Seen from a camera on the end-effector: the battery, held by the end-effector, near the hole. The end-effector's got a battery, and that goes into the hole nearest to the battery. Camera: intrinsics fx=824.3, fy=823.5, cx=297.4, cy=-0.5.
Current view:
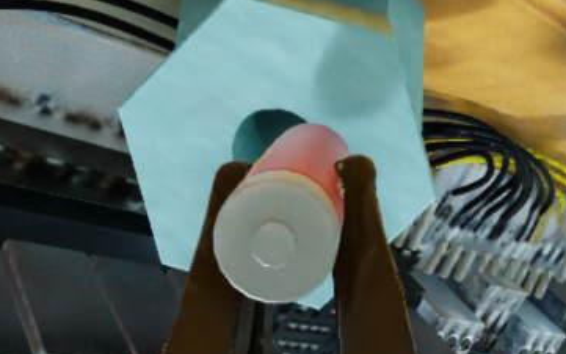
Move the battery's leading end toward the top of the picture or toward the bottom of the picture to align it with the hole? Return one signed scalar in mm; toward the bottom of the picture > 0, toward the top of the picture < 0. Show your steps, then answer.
Leading end at (311, 163), hole at (275, 152)
Gap along the axis ≈ 5.5 mm
Pushed straight in, it lands at (313, 155)
Its miss has a component of 2.6 px toward the bottom of the picture
Scale that way ≈ 5.46 px/mm
Offset = 2.6 / 5.46 = 0.5 mm
Answer: -0.5
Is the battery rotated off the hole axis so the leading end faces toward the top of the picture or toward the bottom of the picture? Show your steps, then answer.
Leading end at (311, 163)
50 mm back along its center line: (274, 240)
If it were straight, that would be at (283, 277)
The difference has a component of 35.7 px toward the top of the picture
At about 8.64 px/mm, that's 35.7 / 8.64 = 4.1 mm
Its rear end leans asin(4.1 / 50) = 5° that way, so its leading end points toward the bottom of the picture
Answer: down
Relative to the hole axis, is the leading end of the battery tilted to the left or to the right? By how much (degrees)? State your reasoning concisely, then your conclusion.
Leading end at (311, 163)
50 mm back along its center line: (274, 240)
If it were straight, that would be at (283, 277)
The difference has a component of 9.1 px to the left
At about 8.79 px/mm, that's 9.1 / 8.79 = 1.0 mm
Its rear end leans asin(1.0 / 50) = 1° that way, so its leading end points to the right
Answer: 1° right
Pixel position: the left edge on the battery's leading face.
(270, 162)
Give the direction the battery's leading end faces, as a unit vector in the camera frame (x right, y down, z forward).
[0.10, 0.02, 0.99]
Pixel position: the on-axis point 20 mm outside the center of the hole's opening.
(261, 183)
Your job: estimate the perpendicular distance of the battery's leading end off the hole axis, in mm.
6.9
